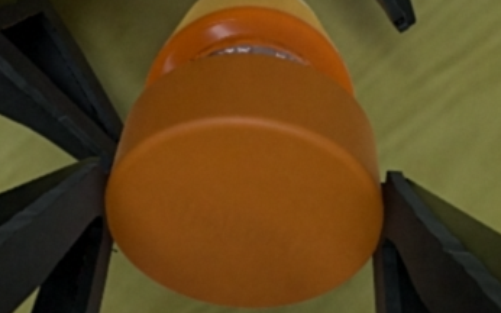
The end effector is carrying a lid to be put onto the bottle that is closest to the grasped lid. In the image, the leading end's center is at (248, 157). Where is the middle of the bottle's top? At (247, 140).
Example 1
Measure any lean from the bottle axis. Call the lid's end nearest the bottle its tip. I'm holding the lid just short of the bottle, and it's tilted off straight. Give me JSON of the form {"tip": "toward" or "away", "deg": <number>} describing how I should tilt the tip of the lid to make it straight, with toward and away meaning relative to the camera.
{"tip": "away", "deg": 23}
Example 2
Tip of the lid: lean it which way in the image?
Left
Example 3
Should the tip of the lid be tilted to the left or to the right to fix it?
The tip should be tilted to the left.
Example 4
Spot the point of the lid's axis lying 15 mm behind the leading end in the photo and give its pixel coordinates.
(243, 213)
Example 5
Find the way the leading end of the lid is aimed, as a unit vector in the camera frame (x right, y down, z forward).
[0.06, -0.64, 0.77]
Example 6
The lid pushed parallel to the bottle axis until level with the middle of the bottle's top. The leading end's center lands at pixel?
(249, 141)
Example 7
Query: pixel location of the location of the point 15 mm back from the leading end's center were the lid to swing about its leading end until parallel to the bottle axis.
(247, 186)
